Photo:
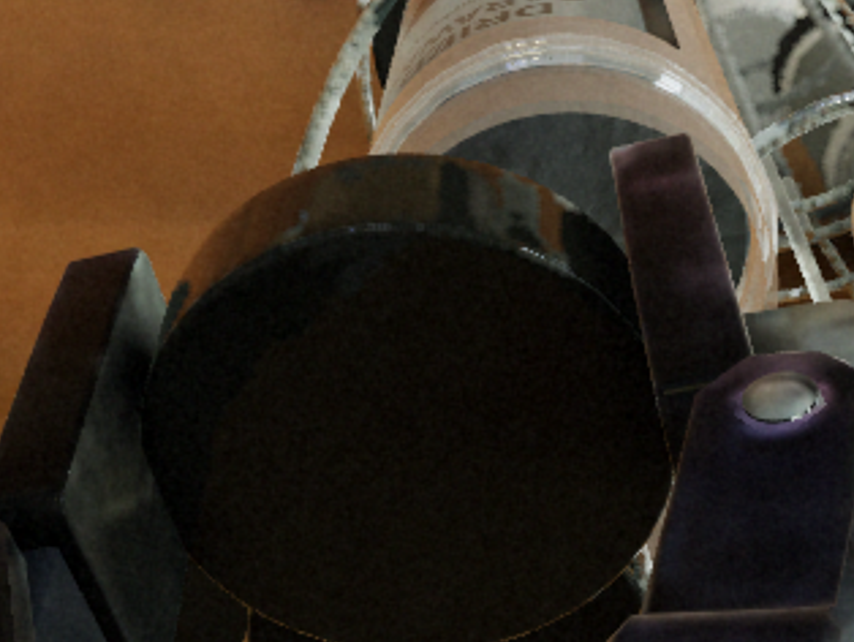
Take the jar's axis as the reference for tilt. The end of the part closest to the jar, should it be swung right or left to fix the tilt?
It should be swung right.
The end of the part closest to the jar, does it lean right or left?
It leans left.
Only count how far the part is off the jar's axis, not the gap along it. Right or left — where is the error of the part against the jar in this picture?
Left
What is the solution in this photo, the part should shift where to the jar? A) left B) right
B
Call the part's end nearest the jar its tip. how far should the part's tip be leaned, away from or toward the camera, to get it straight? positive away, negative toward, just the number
+5°
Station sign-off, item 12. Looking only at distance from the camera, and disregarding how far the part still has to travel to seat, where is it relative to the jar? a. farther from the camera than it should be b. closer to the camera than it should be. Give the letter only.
a
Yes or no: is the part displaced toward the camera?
No
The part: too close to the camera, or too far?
Too far
